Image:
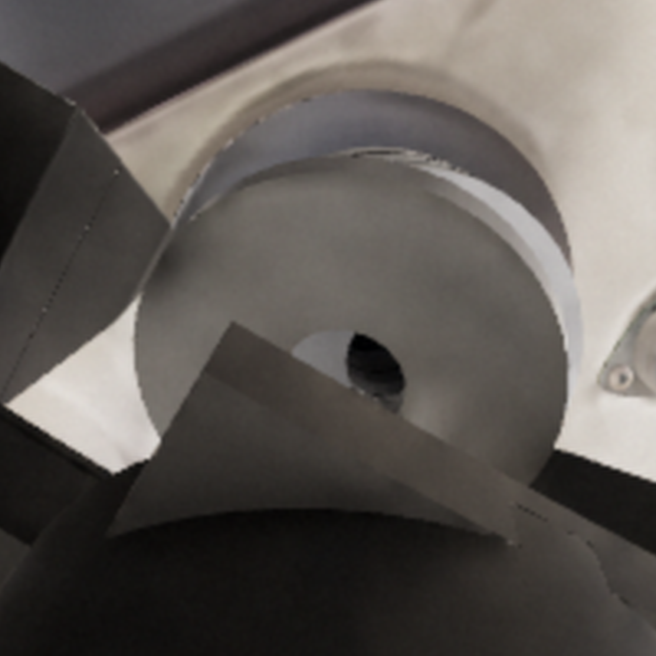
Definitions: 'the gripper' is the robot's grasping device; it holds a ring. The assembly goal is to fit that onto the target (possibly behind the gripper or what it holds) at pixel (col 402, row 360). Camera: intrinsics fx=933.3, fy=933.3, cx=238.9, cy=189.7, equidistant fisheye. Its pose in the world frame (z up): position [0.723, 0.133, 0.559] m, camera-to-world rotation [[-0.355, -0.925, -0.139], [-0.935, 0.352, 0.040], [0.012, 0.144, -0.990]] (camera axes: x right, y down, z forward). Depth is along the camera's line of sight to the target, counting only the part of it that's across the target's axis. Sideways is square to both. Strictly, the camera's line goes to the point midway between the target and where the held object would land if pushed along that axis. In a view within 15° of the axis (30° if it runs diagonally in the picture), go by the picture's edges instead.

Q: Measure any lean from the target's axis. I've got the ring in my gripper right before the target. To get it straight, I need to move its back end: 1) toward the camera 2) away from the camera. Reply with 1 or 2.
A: 1
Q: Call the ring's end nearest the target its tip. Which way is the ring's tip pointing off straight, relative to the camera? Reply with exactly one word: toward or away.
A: toward
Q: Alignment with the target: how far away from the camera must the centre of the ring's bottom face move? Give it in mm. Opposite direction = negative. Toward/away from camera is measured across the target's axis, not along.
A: 10.2
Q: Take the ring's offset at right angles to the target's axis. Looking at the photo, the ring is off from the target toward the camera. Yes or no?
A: Yes
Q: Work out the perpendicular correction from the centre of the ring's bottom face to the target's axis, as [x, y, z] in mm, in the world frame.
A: [-9.3, -9.3, 0.0]
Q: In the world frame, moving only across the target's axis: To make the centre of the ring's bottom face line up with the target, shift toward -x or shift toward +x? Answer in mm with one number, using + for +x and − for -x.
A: -9.3
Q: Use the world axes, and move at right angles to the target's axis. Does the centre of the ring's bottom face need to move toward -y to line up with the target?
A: Yes
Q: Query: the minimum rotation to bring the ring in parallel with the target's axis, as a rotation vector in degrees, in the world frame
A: [20, 5, 0]
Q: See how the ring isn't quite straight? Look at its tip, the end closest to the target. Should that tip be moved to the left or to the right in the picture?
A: Left
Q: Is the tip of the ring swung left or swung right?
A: It's swung right.
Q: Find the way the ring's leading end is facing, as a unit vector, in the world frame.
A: [0.09, -0.34, -0.94]
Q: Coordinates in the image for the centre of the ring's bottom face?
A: [351, 360]
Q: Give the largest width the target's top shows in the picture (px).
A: 383
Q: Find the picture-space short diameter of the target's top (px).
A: 354
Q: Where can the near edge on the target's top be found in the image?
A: [318, 186]
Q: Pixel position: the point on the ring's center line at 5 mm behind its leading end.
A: [346, 375]
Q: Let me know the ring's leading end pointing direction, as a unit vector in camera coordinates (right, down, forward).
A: [0.27, -0.33, 0.90]
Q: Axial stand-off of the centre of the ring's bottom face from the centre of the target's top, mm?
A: 15.8 mm
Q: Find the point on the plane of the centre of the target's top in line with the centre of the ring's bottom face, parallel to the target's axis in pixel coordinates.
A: [340, 334]
